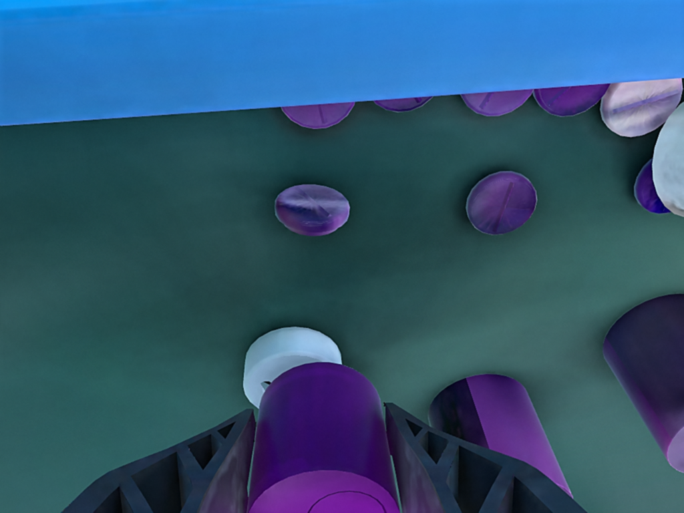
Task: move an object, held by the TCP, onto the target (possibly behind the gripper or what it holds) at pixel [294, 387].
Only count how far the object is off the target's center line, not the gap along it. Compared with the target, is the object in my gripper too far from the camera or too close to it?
It's too far from the camera.

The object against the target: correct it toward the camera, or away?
toward the camera

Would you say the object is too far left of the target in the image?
No

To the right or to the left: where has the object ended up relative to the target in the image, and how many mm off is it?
To the right, 5.8 mm

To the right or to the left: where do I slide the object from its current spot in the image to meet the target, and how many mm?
To the left, 5.8 mm

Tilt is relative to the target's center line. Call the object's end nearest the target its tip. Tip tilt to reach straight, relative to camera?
11° toward the camera.
